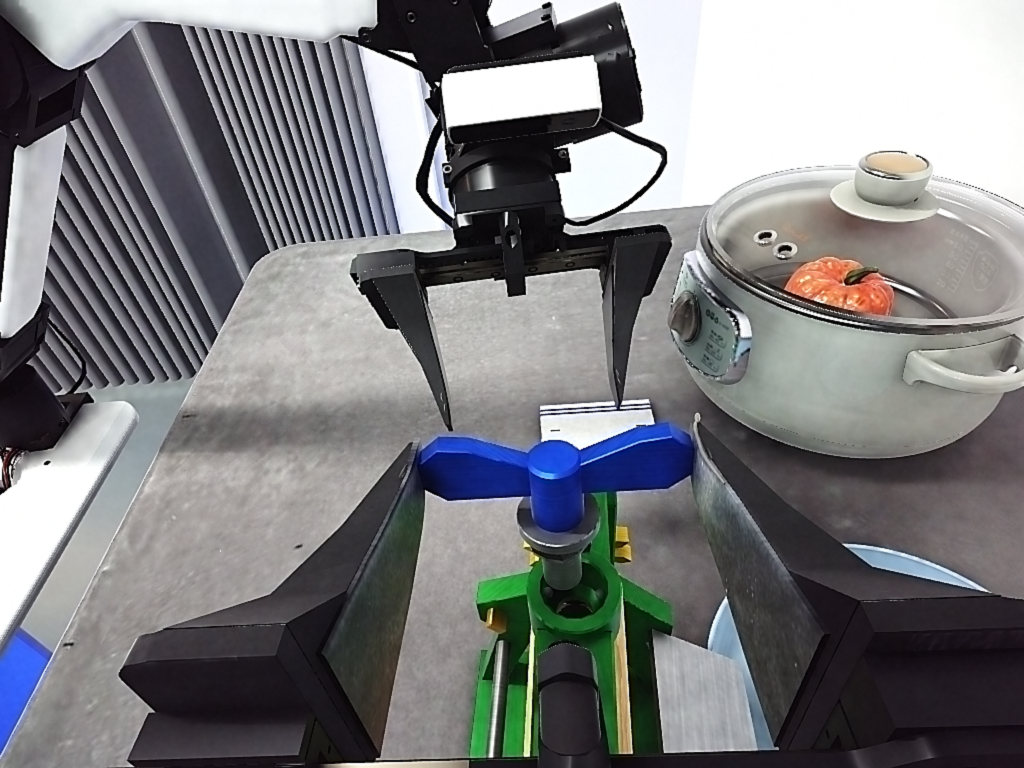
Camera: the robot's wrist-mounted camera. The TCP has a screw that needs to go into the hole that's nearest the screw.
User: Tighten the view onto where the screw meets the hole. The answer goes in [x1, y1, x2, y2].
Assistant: [480, 450, 650, 620]
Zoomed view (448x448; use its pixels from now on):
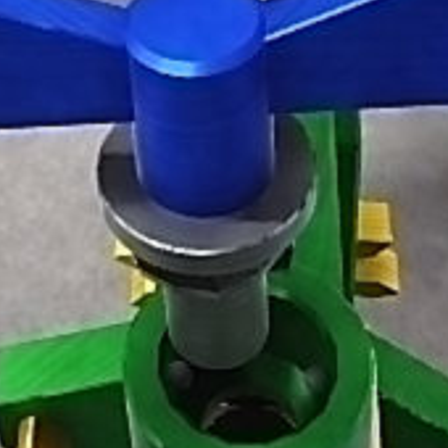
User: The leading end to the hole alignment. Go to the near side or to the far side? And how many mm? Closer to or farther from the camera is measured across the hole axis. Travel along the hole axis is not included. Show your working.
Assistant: Leading end at [218, 333], hole at [246, 360]
Gap along the axis ≈ 1.3 mm
Pushed straight in, it lands at [219, 339]
Its miss has a component of 21.3 px to the far side
Scale that way ≈ 7.61 px/mm
Offset = 21.3 / 7.61 = 2.8 mm
Answer: 2.8 mm to the near side
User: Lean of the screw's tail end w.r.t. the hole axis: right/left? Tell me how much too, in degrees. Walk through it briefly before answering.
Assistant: Leading end at [218, 333]
50 mm back along its center line: [195, 33]
If it were straight, that would be at [205, 65]
The difference has a component of 8.8 px left
At about 9.98 px/mm, that's 8.8 / 9.98 = 0.9 mm
Its tail end leans asin(0.9 / 50) = 1° that way, so its leading end points right
Answer: 1° left
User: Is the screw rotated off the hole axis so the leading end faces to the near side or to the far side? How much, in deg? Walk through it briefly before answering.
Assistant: Leading end at [218, 333]
50 mm back along its center line: [195, 33]
If it were straight, that would be at [205, 65]
The difference has a component of 33.8 px to the far side
At about 7.68 px/mm, that's 33.8 / 7.68 = 4.4 mm
Its tail end leans asin(4.4 / 50) = 5° that way, so its leading end points to the near side
Answer: 5° to the near side
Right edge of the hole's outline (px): [332, 359]
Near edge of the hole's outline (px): [250, 441]
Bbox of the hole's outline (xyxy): [163, 287, 331, 440]
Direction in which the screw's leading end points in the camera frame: [0.10, 0.80, 0.59]
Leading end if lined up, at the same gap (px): [246, 354]
